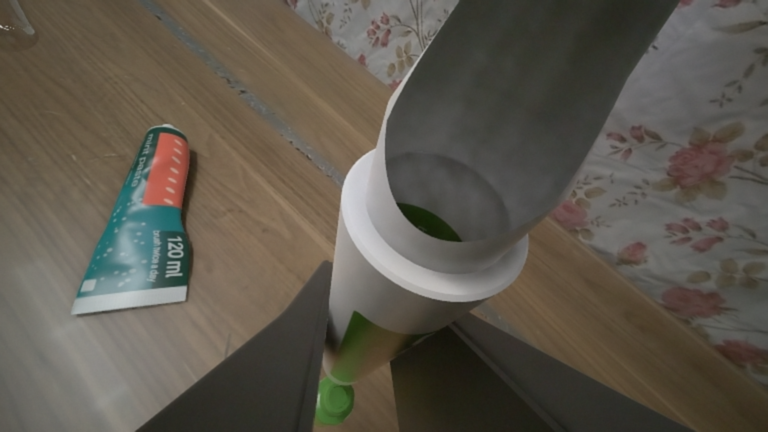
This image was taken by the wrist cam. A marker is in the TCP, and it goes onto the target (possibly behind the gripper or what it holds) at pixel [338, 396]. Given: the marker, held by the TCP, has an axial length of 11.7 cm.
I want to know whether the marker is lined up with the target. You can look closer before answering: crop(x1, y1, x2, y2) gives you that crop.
crop(300, 292, 440, 432)
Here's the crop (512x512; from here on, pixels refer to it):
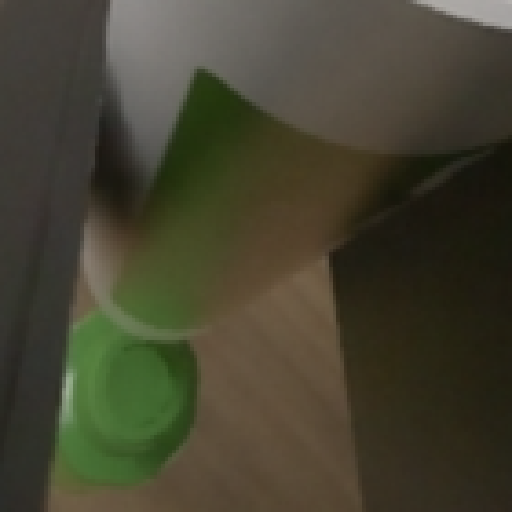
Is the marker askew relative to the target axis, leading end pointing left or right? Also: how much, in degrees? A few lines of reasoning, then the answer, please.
Leading end at (170, 240)
50 mm back along its center line: (247, 113)
If it were straight, that would be at (364, 80)
The difference has a component of 114.7 px left
At about 15.43 px/mm, that's 114.7 / 15.43 = 7.4 mm
Its rear end leans asin(7.4 / 50) = 9° that way, so its leading end points right
=> 9° right
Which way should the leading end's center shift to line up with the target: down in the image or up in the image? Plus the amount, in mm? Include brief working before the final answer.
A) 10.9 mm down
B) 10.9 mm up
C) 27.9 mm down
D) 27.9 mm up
Leading end at (170, 240), target at (140, 383)
Gap along the axis ≈ 12.5 mm
Pushed straight on, it lands at (142, 263)
Its miss has a component of 120.0 px up in the image
Scale that way ≈ 11.01 px/mm
Offset = 120.0 / 11.01 = 10.9 mm
=> A
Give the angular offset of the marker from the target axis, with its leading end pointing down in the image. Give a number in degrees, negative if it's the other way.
-3
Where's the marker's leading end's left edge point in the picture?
(83, 236)
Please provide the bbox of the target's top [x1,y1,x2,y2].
[88, 324, 189, 447]
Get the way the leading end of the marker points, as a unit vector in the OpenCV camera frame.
[-0.20, 0.57, 0.80]
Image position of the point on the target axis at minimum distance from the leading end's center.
(169, 371)
